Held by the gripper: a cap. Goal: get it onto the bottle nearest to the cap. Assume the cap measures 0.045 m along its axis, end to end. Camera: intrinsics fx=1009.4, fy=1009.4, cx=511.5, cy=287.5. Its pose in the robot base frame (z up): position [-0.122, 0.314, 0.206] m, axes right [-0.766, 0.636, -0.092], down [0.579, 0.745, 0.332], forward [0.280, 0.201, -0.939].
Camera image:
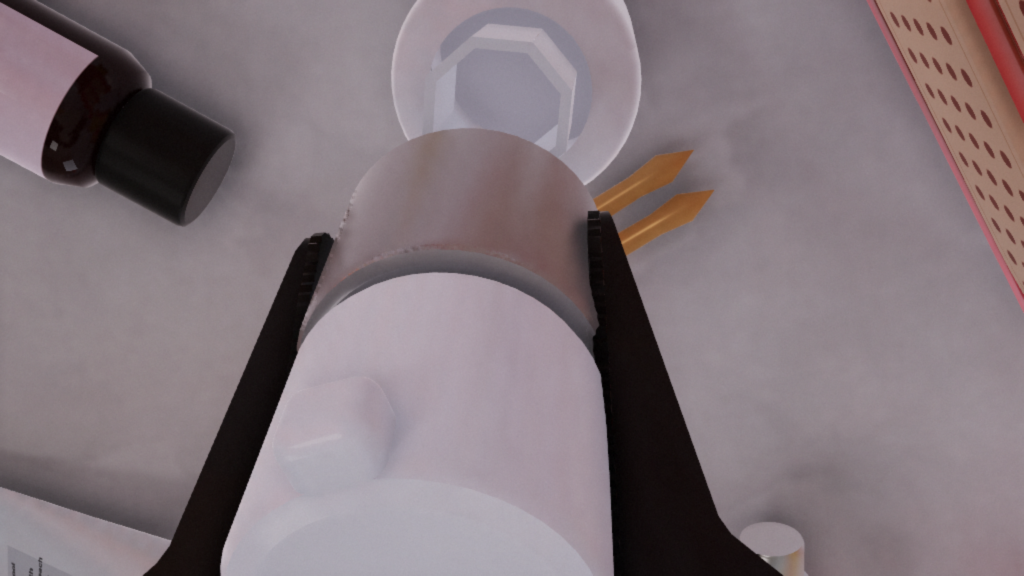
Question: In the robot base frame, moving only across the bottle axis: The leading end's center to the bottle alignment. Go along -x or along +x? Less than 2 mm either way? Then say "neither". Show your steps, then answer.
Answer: Move right ≈ -1.7 mm, along [-0.77, 0.64, 0.00]
Move toward the bottom of the picture ≈ -6.2 mm, along [0.64, 0.77, 0.00]
x: -1.7 × -0.77 + -6.2 × 0.64 = -2.7 mm
So: -x
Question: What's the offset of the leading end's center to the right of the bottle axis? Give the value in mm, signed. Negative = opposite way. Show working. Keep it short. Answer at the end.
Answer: Leading end at (474, 242), bottle at (496, 114)
Gap along the axis ≈ 36.2 mm
Pushed straight on, it lands at (509, 161)
Its miss has a component of 13.4 px right
Scale that way ≈ 7.7 px/mm
Offset = 13.4 / 7.7 = 1.7 mm
So: 1.7
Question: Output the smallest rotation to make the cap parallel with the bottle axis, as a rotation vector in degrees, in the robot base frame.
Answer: [12, -7, 0]
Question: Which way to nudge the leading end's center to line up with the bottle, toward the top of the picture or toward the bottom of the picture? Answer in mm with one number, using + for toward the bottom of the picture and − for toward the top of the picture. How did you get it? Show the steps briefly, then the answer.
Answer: Leading end at (474, 242), bottle at (496, 114)
Gap along the axis ≈ 36.2 mm
Pushed straight on, it lands at (509, 161)
Its miss has a component of 47.5 px toward the bottom of the picture
Scale that way ≈ 7.67 px/mm
Offset = 47.5 / 7.67 = 6.2 mm
So: -6.2
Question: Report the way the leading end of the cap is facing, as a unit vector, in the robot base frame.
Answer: [-0.12, -0.20, -0.97]
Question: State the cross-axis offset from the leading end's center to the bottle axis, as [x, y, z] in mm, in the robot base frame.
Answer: [-2.6, -5.9, 0.0]
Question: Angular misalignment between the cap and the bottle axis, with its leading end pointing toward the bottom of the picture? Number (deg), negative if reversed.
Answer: -13
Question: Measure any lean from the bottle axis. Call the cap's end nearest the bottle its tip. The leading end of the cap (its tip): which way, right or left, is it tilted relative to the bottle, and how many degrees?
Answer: Left, 2°
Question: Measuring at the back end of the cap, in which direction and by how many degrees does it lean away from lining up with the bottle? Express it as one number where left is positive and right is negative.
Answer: -2°
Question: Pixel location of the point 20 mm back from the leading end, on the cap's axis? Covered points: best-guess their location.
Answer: (454, 369)
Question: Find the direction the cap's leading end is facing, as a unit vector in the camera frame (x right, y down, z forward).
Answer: [0.05, -0.54, 0.84]
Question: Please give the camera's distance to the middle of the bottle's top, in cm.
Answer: 13.1 cm
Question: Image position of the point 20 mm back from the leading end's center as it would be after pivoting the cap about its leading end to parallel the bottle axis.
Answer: (442, 317)
